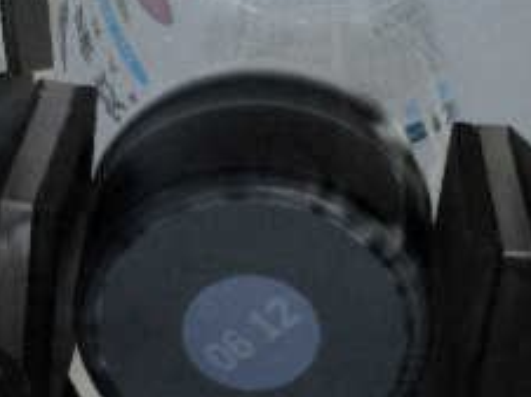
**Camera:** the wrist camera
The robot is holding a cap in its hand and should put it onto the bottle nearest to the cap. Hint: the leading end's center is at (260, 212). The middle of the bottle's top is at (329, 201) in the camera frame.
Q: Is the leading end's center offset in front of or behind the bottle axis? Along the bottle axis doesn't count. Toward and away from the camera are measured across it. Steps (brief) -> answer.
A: Leading end at (260, 212), bottle at (329, 201)
Gap along the axis ≈ 4.4 mm
Pushed straight on, it lands at (261, 193)
Its miss has a component of 6.9 px toward the viewer
Scale that way ≈ 9.54 px/mm
Offset = 6.9 / 9.54 = 0.7 mm
So: in front
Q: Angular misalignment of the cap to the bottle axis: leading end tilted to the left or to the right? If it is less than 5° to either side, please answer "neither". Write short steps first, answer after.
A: Leading end at (260, 212)
20 mm back along its center line: (251, 334)
If it were straight, that would be at (254, 312)
The difference has a component of 2.2 px to the left
At about 12.15 px/mm, that's 2.2 / 12.15 = 0.2 mm
Its rear end leans asin(0.2 / 20) = 1° that way, so its leading end points to the right
So: neither
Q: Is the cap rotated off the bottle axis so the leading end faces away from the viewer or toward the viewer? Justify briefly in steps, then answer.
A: If it were straight, the cap would be seen about 24° from end-on
It's seen about 30° from end-on
Its rear end leans 30 - 24 = 6° away from the viewer, so its leading end points toward the viewer
So: toward
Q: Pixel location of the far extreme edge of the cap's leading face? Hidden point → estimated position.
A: (260, 353)
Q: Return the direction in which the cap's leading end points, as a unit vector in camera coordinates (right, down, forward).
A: [0.05, -0.46, 0.89]
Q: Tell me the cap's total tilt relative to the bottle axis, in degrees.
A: 6°
